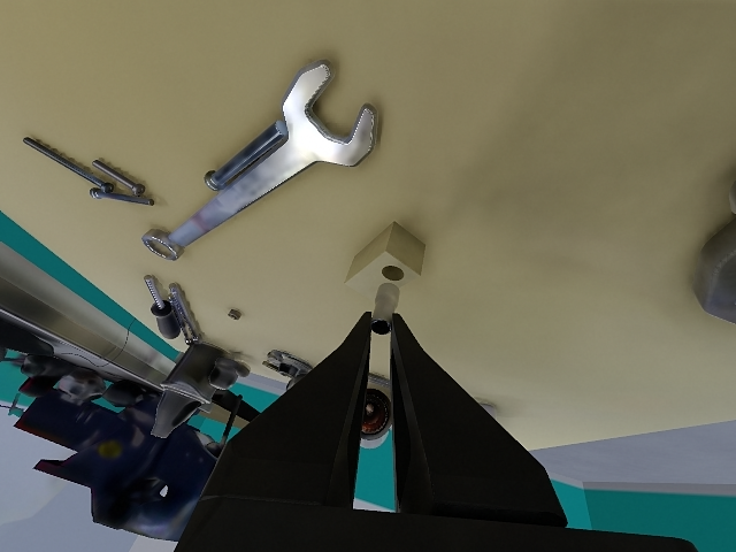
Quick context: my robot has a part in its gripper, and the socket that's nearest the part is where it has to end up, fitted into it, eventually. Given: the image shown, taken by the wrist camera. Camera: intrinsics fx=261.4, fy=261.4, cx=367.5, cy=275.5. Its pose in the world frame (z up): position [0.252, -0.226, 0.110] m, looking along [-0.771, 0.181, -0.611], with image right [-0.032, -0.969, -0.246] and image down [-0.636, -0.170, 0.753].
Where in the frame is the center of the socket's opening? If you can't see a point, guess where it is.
(392, 273)

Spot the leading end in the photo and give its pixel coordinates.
(388, 291)

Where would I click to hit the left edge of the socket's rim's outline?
(381, 270)

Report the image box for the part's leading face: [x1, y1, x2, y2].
[377, 282, 400, 299]

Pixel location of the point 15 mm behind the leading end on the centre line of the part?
(384, 311)

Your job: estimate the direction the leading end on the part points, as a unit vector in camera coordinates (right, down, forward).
[0.20, -0.57, 0.80]

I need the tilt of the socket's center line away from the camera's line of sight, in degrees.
50°

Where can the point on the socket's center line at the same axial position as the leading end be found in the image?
(388, 289)

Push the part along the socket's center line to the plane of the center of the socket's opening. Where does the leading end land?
(392, 275)

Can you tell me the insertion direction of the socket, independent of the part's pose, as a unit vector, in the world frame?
[0.00, 0.00, -1.00]

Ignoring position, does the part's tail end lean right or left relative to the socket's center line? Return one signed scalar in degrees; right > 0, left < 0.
1

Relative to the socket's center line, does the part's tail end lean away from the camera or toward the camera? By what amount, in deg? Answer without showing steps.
toward, 15°

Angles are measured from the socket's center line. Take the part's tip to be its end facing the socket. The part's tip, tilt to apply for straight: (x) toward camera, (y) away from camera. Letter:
x

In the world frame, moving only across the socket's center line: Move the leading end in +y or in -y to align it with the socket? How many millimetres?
0.0 mm

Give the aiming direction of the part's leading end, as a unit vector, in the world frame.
[-0.26, 0.05, -0.96]

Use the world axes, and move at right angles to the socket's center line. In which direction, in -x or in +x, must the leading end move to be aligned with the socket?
+x
